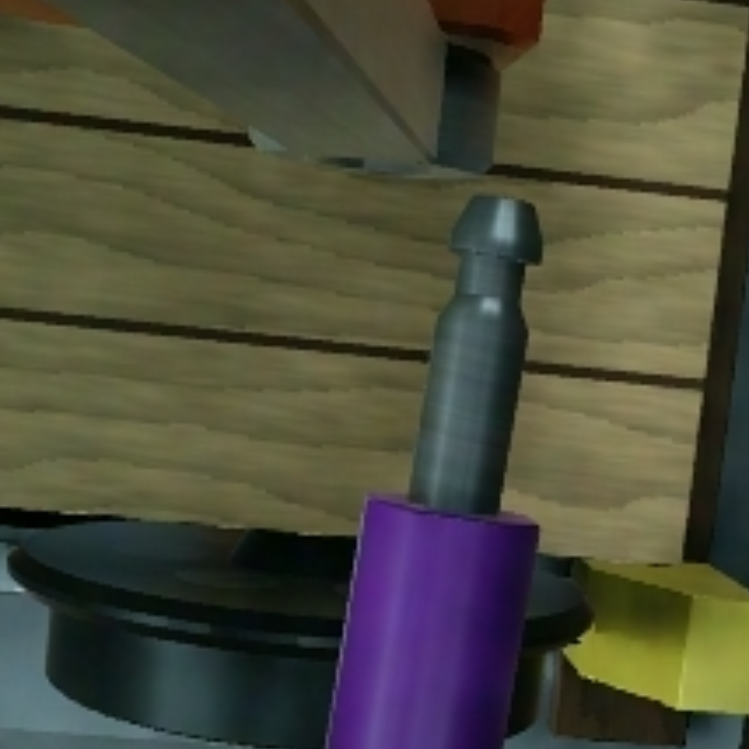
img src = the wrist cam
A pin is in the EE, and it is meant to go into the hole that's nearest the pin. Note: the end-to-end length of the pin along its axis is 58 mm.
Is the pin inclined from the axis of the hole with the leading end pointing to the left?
no
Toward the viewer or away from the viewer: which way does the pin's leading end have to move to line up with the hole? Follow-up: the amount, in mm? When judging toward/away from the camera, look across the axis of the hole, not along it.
Hard to tell from this view: somewhere between 6 mm toward and 6 mm away. I'd look again from closer, or from another side.
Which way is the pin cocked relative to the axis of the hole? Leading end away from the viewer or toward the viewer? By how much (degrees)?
away, 2.3°
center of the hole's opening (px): [369, 164]
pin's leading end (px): [503, 199]
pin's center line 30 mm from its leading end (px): [426, 662]
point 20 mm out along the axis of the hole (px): [339, 485]
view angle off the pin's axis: 84.7°
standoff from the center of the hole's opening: 1 mm
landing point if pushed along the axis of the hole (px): [505, 180]
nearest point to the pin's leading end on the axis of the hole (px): [368, 183]
